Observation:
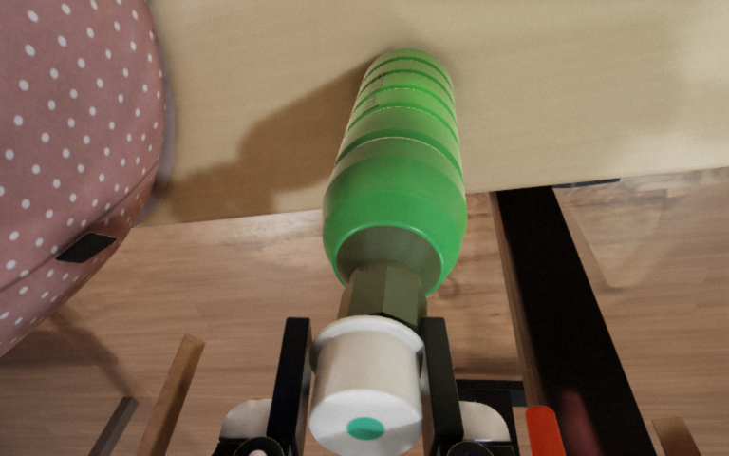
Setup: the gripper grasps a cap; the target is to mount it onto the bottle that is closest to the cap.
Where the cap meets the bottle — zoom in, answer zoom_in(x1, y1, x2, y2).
zoom_in(250, 230, 470, 450)
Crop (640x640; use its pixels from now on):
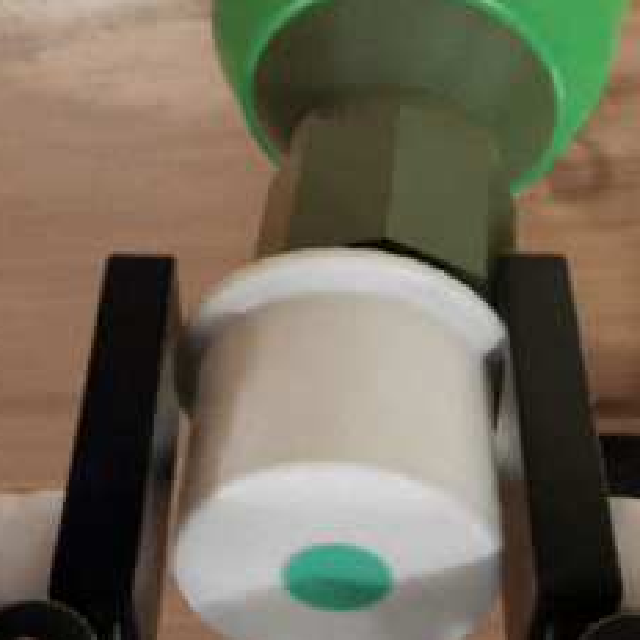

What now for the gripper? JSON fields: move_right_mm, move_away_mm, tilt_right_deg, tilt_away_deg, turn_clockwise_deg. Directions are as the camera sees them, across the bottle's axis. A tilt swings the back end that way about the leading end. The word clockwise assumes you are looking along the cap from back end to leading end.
{"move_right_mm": 2.9, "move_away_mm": -0.6, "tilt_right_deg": -4, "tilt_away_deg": 6, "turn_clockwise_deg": 0}

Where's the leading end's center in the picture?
(345, 370)

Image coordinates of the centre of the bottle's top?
(378, 326)

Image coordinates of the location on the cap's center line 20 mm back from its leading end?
(336, 543)

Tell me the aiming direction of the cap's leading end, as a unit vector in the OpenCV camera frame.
[0.05, -0.54, 0.84]

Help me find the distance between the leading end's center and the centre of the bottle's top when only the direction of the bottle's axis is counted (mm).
5.6 mm

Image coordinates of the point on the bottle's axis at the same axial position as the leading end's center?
(373, 371)
